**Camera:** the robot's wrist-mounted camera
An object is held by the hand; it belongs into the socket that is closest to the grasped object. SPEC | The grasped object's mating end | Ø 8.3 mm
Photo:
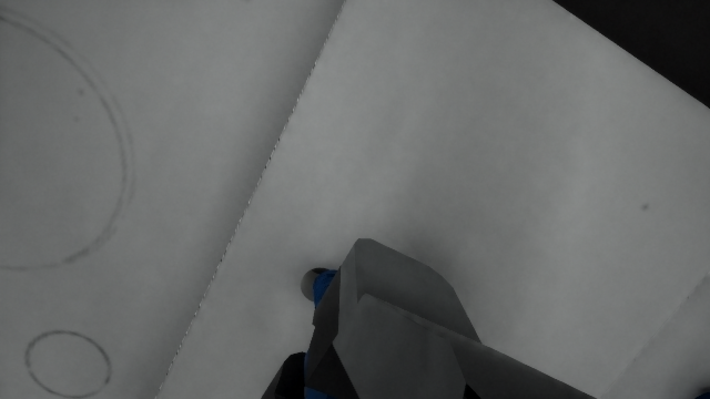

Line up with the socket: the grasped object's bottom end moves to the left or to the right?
left
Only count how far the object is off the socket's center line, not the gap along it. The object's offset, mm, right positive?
2 mm
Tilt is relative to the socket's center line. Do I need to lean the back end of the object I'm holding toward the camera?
Yes.
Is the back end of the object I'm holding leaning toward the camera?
No.
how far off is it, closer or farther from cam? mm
closer, 2 mm
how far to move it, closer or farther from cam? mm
farther, 2 mm
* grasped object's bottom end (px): (331, 284)
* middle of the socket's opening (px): (320, 285)
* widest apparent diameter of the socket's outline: 38 px
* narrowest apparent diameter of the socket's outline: 34 px
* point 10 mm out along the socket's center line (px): (317, 310)
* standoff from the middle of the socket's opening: 2 mm
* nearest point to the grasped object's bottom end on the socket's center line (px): (319, 291)
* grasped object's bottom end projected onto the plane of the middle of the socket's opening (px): (331, 278)
